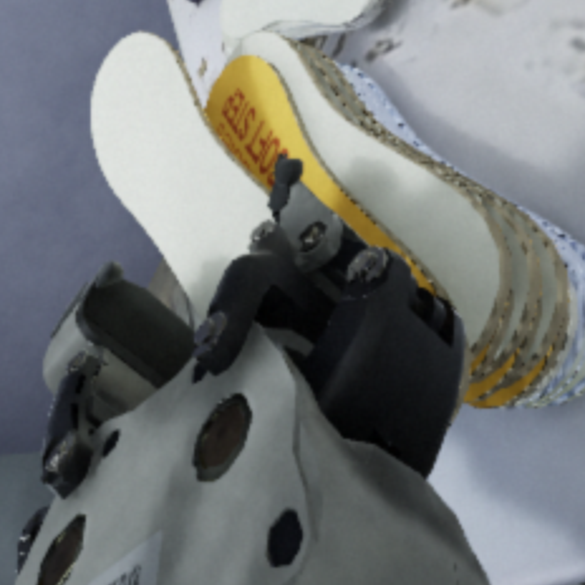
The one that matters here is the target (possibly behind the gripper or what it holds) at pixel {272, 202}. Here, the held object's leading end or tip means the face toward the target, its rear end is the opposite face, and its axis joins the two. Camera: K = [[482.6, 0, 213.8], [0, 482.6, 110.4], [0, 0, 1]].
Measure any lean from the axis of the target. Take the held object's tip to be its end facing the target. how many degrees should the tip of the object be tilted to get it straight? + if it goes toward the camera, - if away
+16°
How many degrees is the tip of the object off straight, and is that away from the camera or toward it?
16°, away from the camera
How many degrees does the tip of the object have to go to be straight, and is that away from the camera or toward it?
16°, toward the camera
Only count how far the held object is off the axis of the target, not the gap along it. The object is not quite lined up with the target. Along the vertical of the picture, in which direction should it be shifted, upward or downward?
Downward
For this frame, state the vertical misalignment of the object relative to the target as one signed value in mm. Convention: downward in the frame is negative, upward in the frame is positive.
+4.1 mm
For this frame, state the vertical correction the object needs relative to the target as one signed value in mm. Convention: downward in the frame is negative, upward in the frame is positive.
-4.1 mm
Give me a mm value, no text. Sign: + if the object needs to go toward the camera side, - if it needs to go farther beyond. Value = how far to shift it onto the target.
30.5
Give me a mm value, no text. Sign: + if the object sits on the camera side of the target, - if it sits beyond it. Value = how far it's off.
-30.5
